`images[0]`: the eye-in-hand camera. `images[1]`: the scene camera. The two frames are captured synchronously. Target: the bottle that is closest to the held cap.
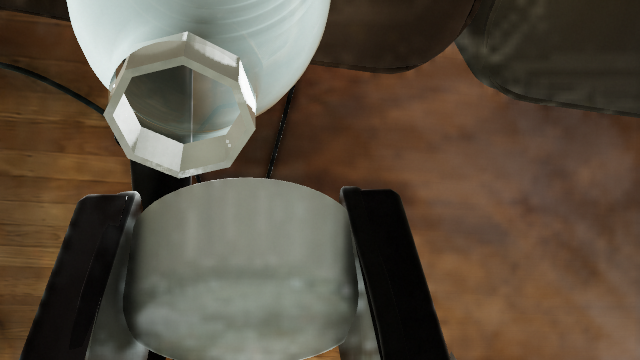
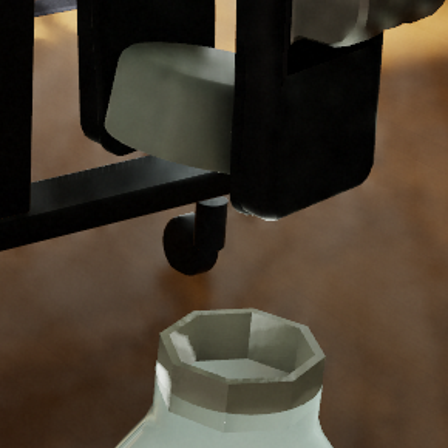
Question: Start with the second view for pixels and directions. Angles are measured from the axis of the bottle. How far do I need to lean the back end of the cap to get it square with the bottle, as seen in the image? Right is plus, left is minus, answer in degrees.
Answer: -8.9°

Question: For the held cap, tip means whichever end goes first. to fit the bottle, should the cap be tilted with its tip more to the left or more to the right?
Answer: right

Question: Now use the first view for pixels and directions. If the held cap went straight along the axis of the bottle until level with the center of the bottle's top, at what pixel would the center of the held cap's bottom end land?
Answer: (247, 120)

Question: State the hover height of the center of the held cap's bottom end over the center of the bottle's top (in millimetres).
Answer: 28.2 mm

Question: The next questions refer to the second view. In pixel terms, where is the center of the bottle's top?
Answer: (241, 344)

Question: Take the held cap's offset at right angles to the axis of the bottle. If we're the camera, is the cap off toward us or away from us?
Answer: away from us

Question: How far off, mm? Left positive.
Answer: 8.0 mm

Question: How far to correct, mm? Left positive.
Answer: -8.0 mm

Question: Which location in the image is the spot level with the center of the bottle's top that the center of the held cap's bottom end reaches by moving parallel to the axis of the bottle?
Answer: (190, 317)

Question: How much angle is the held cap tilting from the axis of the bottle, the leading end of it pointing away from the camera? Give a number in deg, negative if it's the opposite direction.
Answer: -8.5

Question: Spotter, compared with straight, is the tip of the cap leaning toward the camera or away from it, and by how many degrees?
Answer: Toward the camera, 8.5°

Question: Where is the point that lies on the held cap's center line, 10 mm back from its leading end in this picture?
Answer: (219, 79)

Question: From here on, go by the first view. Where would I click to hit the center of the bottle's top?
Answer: (181, 122)

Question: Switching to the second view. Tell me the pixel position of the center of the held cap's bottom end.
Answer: (203, 145)

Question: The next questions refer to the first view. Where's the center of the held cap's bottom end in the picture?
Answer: (247, 243)

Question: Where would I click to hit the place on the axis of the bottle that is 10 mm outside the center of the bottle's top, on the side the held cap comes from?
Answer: (175, 160)

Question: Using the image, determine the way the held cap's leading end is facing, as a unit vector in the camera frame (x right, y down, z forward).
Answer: [-0.07, -0.80, 0.60]

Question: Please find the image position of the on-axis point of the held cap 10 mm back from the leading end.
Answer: (247, 313)

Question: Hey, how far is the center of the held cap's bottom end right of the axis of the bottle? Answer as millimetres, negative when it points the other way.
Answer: 10.9

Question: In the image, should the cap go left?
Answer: Yes
